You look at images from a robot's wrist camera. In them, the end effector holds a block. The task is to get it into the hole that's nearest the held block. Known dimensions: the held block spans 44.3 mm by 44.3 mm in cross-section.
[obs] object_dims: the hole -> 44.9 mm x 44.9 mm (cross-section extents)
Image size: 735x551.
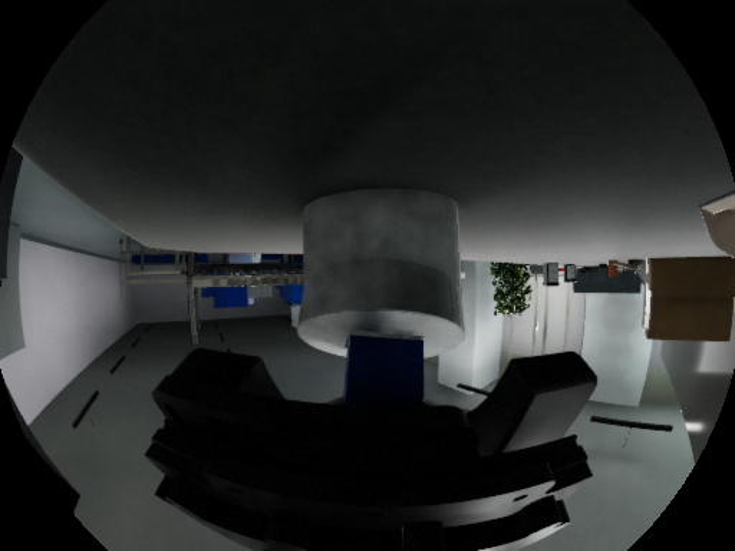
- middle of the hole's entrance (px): [380, 343]
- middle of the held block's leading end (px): [381, 347]
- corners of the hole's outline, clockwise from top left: [351, 328], [424, 336], [402, 353], [343, 347]
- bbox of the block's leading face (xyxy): [346, 334, 423, 356]
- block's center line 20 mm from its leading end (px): [380, 376]
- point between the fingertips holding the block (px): [381, 403]
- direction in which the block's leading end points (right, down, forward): [0.05, -0.85, 0.52]
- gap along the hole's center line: 2.6 mm
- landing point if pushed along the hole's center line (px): [381, 343]

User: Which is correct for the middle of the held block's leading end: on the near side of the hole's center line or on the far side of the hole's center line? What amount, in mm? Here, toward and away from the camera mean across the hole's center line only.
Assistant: Hard to tell from this view: somewhere between 10.0 mm to the near side and 5.0 mm to the far side. A closer look or another angle would help.

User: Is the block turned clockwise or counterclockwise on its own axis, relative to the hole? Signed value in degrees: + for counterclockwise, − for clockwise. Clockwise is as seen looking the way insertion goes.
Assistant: 4

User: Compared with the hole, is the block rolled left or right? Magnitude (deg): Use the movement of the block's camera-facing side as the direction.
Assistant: 4° left

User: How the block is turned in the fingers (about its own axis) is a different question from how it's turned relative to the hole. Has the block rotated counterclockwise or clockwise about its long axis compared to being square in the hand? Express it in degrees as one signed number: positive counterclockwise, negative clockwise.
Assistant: -10

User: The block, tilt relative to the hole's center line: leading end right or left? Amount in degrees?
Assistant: 1° left
